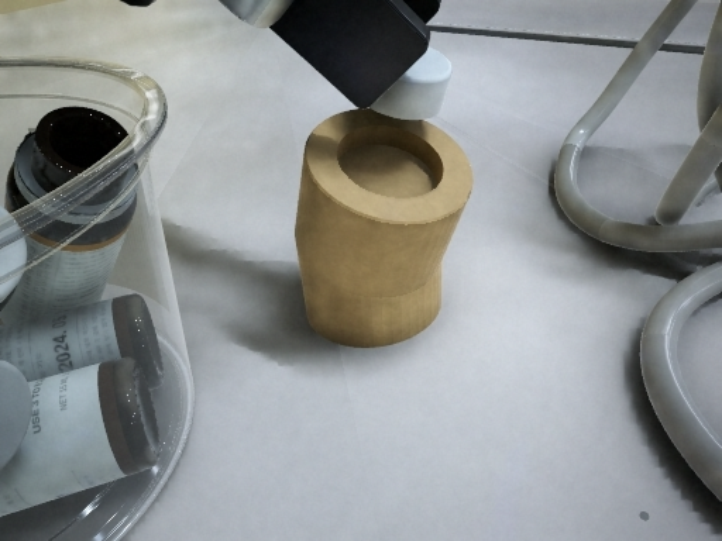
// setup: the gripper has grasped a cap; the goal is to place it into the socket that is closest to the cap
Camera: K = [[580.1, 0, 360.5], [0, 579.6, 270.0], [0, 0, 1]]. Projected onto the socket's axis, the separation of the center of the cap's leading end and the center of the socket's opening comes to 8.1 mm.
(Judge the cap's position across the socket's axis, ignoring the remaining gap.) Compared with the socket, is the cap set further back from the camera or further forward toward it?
Further back

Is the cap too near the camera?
No

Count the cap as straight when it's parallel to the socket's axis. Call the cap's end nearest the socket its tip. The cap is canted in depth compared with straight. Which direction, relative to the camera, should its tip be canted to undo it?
Away from the camera

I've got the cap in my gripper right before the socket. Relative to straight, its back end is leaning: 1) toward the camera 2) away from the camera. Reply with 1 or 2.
2
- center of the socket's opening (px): (390, 159)
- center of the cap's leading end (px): (398, 96)
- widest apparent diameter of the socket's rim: 109 px
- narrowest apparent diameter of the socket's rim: 69 px
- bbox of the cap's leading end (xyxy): [354, 75, 442, 120]
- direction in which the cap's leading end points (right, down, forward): [-0.17, 0.71, 0.69]
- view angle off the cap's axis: 64°
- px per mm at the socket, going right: 4.2
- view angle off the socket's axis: 51°
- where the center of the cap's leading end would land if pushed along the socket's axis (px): (391, 123)
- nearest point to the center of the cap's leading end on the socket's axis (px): (398, 132)
